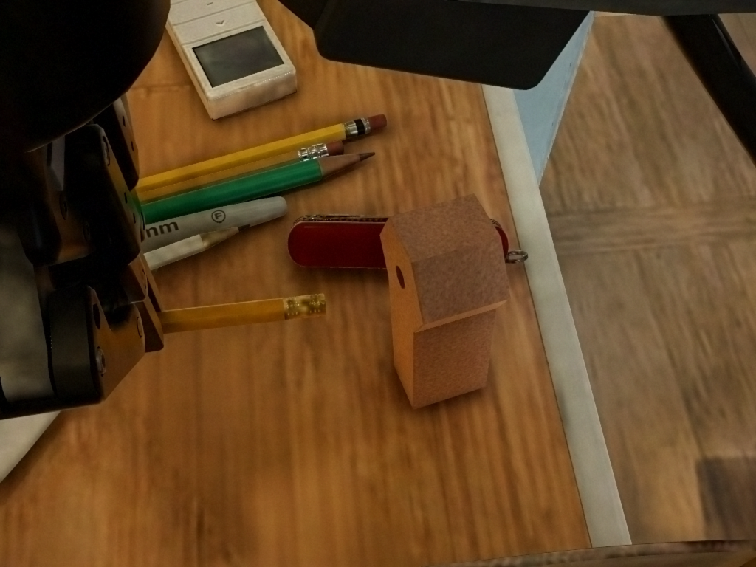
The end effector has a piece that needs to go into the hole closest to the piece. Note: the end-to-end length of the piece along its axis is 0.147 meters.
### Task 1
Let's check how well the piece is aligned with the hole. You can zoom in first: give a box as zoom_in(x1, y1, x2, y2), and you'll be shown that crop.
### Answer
zoom_in(180, 190, 410, 420)
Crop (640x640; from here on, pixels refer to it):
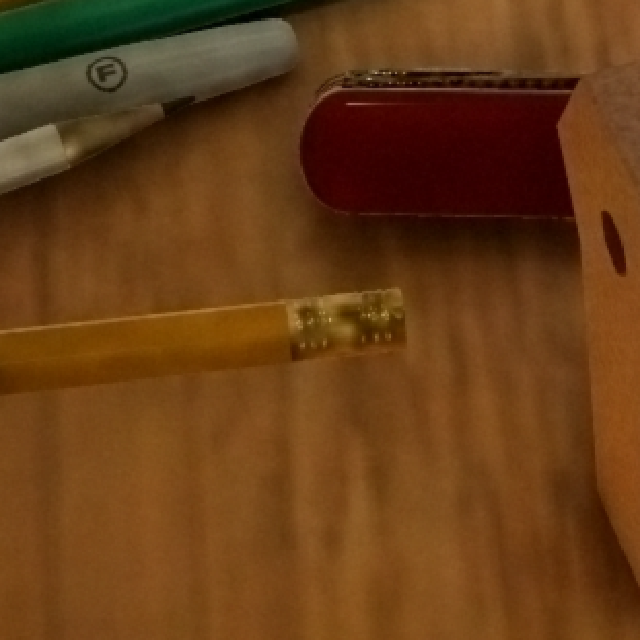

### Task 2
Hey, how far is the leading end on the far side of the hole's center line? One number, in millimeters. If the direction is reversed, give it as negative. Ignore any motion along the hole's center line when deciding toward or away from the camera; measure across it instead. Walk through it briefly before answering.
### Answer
Leading end at (403, 318), hole at (613, 243)
Gap along the axis ≈ 25.8 mm
Pushed straight in, it lands at (610, 258)
Its miss has a component of 7.4 px to the far side
Scale that way ≈ 1.78 px/mm
Offset = 7.4 / 1.78 = 4.2 mm
Final answer: 4.2

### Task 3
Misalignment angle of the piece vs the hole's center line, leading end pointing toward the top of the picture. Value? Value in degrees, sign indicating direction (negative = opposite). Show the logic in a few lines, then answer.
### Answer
Leading end at (403, 318)
30 mm back along its center line: (144, 347)
If it were straight, that would be at (153, 391)
The difference has a component of 44.7 px toward the top of the picture
At about 8.68 px/mm, that's 44.7 / 8.68 = 5.1 mm
Its back end leans asin(5.1 / 30) = 10° that way, so its leading end points toward the bottom of the picture
Final answer: -10

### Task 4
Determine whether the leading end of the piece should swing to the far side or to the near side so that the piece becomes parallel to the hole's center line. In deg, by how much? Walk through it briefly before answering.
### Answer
If it were straight, the piece would be seen about 83° from end-on
It's seen about 86° from end-on
Its back end leans 86 - 83 = 3° to the far side, so its leading end points to the near side
Final answer: 3° to the far side

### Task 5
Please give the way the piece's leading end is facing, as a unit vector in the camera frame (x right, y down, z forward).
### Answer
[0.99, -0.11, 0.13]

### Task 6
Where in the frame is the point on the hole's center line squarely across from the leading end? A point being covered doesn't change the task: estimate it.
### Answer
(403, 304)
